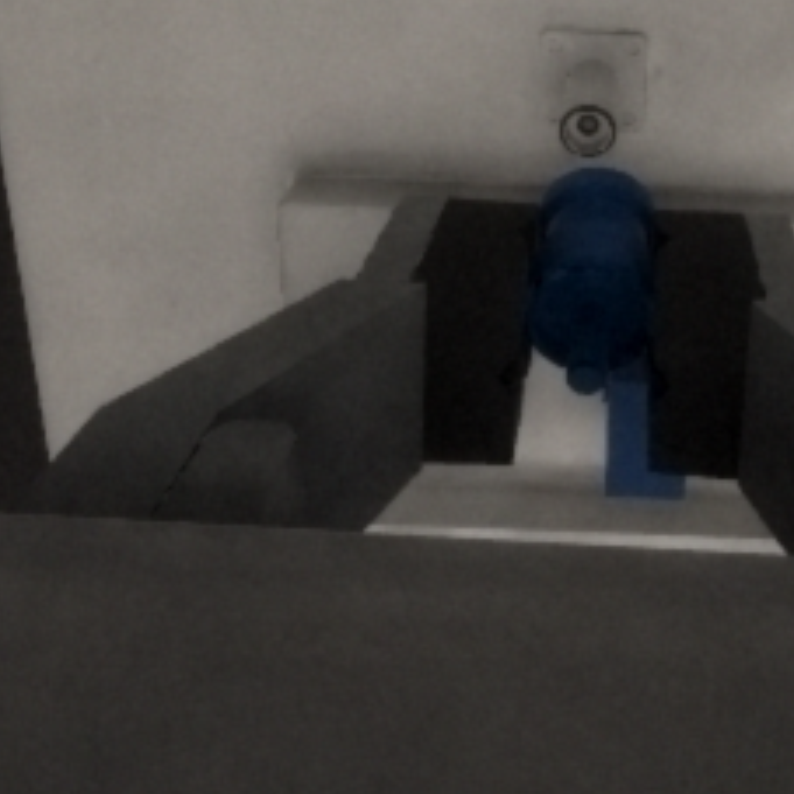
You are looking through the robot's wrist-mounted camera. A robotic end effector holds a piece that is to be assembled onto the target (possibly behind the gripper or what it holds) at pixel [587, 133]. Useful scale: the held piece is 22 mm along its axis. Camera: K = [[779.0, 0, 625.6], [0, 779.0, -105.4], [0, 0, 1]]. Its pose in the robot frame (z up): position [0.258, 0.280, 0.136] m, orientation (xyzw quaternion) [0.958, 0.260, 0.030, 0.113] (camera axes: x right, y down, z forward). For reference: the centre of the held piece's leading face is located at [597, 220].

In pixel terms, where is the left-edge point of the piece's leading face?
[534, 215]

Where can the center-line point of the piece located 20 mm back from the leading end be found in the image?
[586, 359]

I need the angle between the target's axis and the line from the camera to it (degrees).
31°

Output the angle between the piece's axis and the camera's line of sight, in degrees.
36°

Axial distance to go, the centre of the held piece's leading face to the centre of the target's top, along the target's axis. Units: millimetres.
23 mm

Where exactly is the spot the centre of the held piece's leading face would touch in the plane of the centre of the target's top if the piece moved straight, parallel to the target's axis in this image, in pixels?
[603, 120]

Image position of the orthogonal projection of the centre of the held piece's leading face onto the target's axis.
[577, 235]

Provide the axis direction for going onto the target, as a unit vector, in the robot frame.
[0.00, 0.00, -1.00]

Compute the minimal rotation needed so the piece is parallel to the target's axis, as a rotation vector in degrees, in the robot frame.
[0, 1, 0]

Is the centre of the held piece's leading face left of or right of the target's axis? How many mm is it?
Right, 2 mm

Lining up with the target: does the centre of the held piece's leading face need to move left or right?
Left

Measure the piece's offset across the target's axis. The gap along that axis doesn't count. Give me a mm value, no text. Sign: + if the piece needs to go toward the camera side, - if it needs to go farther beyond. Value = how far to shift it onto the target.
-2

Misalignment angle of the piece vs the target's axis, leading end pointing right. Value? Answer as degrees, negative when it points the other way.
1

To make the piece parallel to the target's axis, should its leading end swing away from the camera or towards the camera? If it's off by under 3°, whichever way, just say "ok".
ok
